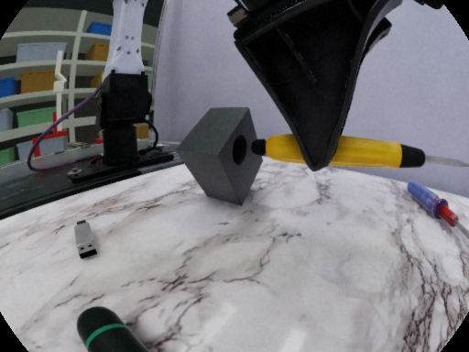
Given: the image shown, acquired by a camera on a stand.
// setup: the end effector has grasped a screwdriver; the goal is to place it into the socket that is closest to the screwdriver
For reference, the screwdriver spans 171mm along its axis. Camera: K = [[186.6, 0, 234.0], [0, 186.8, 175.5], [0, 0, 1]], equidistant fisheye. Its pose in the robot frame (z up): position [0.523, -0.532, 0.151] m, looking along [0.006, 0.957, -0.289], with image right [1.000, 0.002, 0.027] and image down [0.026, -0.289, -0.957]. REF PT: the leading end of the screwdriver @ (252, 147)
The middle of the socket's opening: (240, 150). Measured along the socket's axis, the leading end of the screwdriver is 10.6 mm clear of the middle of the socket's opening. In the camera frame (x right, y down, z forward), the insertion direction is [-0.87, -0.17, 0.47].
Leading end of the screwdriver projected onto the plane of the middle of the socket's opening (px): (240, 145)
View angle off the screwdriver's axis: 65 deg
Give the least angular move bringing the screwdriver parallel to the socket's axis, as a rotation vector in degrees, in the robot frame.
[3, 4, 1]
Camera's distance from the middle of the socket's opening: 14.4 cm
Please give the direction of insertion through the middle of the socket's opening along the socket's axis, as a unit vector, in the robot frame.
[-0.87, 0.49, 0.00]
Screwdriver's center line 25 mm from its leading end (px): (285, 148)
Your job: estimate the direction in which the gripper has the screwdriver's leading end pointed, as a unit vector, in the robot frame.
[-0.86, 0.51, -0.09]
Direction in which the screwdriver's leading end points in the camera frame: [-0.86, -0.08, 0.51]
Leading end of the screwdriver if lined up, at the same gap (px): (252, 151)
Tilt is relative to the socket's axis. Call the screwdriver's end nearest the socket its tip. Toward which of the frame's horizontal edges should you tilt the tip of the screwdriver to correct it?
Toward the top edge
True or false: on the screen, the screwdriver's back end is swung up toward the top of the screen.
True
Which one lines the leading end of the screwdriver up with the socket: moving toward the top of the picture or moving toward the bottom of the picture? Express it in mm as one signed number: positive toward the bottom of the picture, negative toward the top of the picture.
3
